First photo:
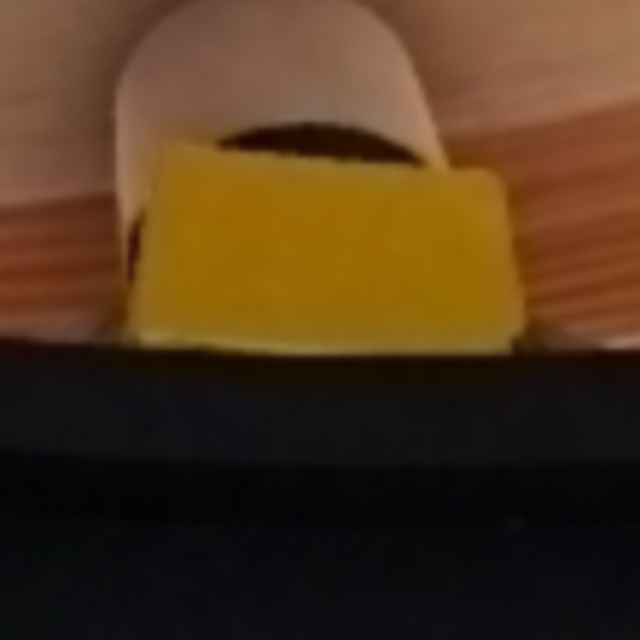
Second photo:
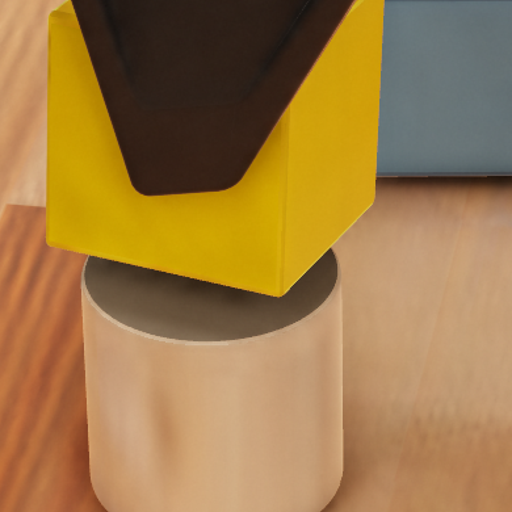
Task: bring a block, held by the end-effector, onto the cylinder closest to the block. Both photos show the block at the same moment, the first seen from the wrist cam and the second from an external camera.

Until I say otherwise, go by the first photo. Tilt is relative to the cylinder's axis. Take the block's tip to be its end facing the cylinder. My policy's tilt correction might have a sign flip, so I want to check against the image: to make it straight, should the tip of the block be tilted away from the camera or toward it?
The tip should be tilted toward the camera.

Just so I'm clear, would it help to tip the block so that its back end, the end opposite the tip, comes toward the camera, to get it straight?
No

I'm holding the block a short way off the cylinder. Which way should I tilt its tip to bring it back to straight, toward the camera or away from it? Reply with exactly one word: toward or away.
toward

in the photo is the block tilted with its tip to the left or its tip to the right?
right

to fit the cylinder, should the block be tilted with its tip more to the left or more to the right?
left
